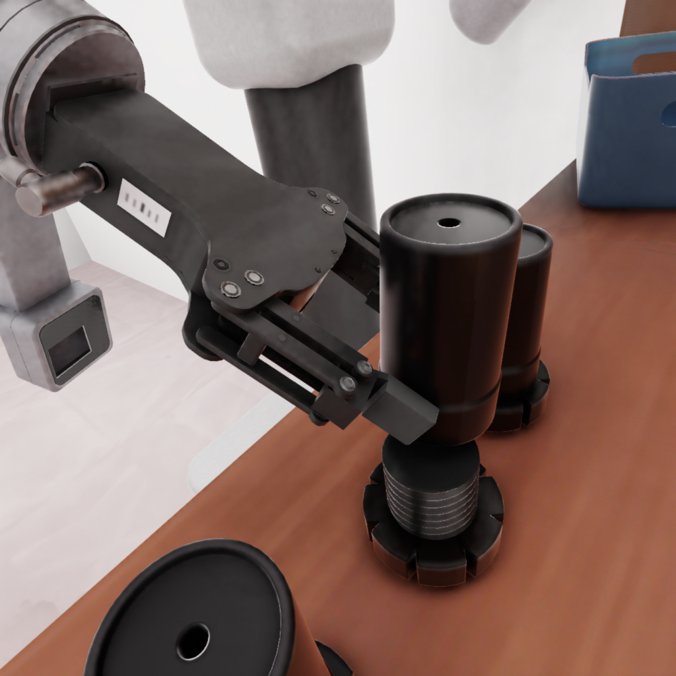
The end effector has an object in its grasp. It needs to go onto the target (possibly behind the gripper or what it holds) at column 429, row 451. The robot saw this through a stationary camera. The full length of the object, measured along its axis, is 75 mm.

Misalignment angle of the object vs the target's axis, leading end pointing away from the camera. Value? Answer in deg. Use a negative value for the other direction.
0
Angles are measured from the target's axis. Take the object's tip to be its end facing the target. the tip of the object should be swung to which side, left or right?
right
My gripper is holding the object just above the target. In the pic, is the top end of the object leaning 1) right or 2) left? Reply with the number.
1
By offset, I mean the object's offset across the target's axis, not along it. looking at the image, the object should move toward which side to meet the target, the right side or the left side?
the left side
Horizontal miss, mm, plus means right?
2.8 mm
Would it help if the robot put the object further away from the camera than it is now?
No
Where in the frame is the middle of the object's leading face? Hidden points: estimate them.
(435, 402)
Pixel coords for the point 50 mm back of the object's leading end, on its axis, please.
(444, 291)
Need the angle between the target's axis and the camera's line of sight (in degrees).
39 degrees
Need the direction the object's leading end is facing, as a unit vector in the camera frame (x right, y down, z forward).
[0.08, 0.79, 0.60]
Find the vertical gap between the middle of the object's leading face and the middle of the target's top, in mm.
8.0 mm
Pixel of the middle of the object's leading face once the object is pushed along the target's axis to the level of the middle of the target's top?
(436, 417)
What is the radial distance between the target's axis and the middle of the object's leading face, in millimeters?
17.1 mm
